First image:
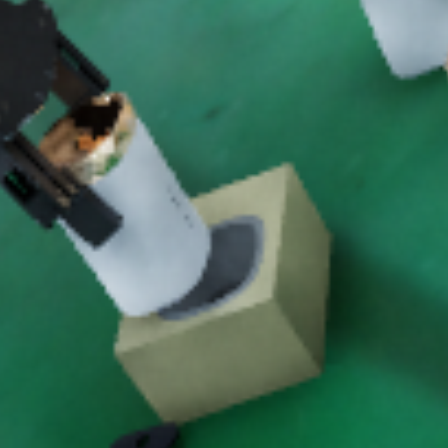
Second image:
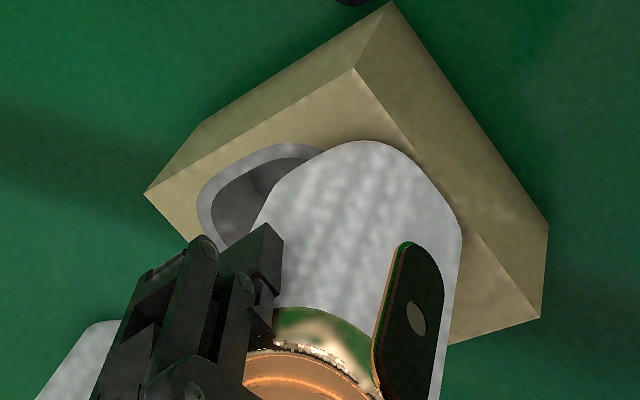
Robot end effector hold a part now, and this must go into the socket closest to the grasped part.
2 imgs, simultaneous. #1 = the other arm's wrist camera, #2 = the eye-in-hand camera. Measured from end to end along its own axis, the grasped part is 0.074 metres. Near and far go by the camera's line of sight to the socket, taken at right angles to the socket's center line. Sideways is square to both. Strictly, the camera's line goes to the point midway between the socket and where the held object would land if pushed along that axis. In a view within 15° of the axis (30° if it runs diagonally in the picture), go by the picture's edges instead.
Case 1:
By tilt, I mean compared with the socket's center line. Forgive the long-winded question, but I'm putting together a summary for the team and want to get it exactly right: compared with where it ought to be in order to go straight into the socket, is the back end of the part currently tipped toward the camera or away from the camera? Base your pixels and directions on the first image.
Away

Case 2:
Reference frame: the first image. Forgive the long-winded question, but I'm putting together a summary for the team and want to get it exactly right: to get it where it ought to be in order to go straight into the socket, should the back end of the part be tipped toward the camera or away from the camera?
Toward

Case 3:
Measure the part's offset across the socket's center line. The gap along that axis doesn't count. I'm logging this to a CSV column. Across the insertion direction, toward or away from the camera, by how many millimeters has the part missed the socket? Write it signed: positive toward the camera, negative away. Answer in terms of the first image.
-14

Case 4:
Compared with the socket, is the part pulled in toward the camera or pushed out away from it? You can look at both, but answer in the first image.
Pushed out

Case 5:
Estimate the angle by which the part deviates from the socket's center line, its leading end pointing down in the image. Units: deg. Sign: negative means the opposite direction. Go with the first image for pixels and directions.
-2.0

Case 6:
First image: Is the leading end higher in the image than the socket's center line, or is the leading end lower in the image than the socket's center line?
lower
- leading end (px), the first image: (167, 273)
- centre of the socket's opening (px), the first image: (209, 266)
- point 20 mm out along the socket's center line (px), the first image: (187, 230)
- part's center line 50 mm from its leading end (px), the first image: (106, 181)
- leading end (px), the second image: (364, 220)
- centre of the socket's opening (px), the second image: (298, 235)
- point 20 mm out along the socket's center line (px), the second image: (275, 279)
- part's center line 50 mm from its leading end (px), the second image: (321, 352)
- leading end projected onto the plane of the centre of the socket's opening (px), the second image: (365, 216)
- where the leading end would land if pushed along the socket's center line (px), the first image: (169, 276)
